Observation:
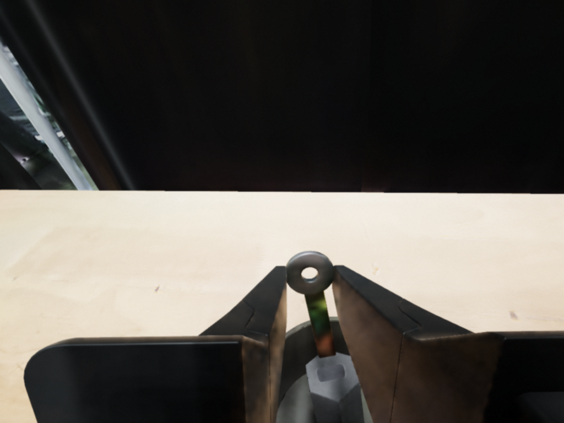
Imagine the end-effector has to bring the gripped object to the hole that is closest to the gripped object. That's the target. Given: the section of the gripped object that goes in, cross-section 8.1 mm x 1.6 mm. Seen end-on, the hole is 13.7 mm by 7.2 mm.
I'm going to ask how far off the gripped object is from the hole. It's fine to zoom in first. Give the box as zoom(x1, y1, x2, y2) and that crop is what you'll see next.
zoom(250, 273, 400, 423)
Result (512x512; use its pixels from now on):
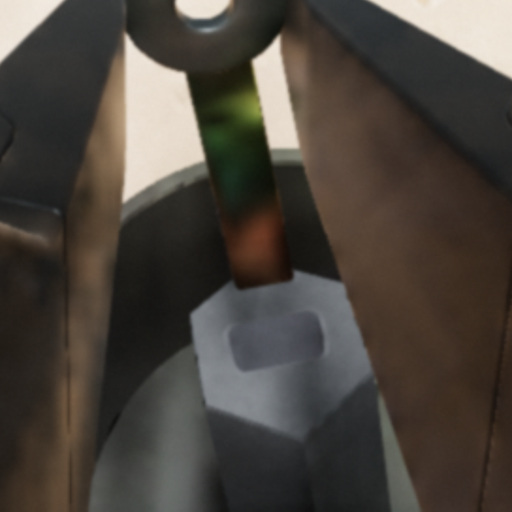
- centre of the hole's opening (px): [276, 340]
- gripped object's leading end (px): [265, 283]
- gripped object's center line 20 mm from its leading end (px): [240, 170]
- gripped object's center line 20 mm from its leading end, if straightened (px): [245, 175]
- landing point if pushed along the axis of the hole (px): [281, 372]

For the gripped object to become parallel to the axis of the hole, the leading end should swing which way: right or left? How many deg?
1° left

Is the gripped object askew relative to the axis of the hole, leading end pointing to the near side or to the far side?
near side

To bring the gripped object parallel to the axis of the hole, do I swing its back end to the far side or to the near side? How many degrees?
2° to the near side

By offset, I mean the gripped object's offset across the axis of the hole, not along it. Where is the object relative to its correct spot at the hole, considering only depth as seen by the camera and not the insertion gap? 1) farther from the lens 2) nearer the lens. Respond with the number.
2

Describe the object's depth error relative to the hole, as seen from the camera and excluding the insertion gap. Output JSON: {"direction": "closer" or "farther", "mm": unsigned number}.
{"direction": "closer", "mm": 5}
